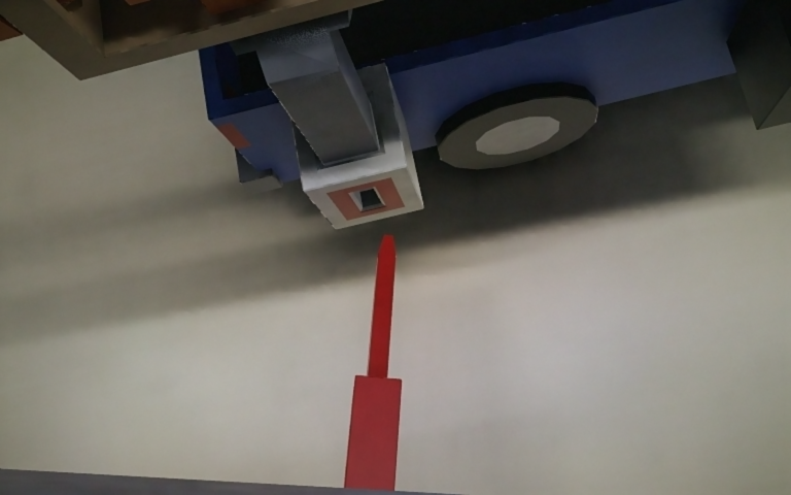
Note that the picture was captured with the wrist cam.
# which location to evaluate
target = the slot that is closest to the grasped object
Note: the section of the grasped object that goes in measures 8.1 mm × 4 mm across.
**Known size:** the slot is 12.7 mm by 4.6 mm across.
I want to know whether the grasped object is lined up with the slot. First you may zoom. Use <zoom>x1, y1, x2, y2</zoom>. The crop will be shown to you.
<zoom>260, 140, 500, 380</zoom>
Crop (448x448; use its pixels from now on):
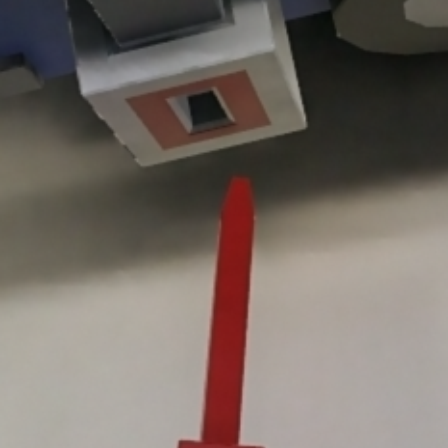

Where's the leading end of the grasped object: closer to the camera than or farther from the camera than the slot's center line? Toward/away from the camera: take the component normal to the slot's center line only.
farther

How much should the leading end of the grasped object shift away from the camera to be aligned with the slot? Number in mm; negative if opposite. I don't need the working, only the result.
-7

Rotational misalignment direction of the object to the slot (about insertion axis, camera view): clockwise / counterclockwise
clockwise

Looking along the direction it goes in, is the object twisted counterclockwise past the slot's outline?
No.

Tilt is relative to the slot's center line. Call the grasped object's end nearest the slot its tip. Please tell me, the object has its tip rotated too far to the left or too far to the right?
Too far to the right.

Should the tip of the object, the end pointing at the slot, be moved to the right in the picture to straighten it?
No

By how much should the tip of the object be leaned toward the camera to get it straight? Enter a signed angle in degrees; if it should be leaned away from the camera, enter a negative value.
14°

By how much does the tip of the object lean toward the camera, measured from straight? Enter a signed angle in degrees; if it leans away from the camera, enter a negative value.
-14°

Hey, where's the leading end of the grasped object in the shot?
[239, 188]

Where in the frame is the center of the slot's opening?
[201, 111]

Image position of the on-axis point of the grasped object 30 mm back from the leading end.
[219, 423]

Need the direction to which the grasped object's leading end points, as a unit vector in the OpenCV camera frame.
[0.07, -0.88, 0.48]

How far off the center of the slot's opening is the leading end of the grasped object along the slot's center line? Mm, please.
8 mm

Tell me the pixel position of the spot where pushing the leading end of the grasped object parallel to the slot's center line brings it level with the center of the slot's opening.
[227, 125]
